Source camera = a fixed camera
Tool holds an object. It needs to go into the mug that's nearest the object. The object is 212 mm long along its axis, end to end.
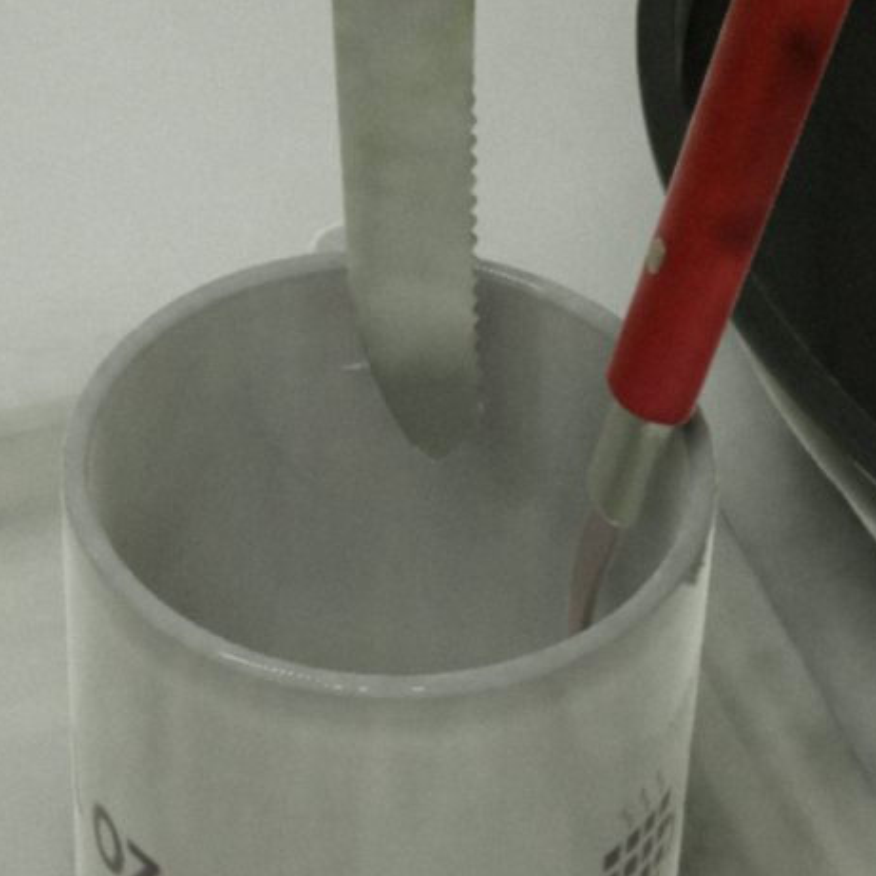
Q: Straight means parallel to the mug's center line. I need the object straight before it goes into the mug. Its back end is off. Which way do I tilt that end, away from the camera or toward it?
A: Toward the camera.
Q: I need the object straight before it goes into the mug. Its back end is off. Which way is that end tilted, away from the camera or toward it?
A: Away from the camera.
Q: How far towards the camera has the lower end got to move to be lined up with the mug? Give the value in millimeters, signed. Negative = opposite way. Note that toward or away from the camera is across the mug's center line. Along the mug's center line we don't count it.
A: -3
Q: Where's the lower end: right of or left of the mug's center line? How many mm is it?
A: 6 mm right
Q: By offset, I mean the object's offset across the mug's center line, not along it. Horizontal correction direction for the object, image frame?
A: left
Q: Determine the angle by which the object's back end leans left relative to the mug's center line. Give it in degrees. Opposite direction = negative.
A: 3
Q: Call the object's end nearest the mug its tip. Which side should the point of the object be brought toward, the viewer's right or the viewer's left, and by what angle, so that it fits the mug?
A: The viewer's left, 3°
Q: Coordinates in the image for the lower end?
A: (438, 458)
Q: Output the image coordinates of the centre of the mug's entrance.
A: (389, 456)
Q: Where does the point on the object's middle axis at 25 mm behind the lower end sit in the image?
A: (433, 292)
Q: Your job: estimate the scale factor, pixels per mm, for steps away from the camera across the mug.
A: 5.5
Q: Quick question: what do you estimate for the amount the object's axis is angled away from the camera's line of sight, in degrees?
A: 53
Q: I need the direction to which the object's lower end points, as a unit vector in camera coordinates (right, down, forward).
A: [0.04, 0.78, 0.62]
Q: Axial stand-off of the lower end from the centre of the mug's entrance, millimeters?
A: 2 mm
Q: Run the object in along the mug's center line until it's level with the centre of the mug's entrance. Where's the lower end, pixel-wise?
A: (438, 473)
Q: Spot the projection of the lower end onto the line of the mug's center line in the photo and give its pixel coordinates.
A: (390, 441)
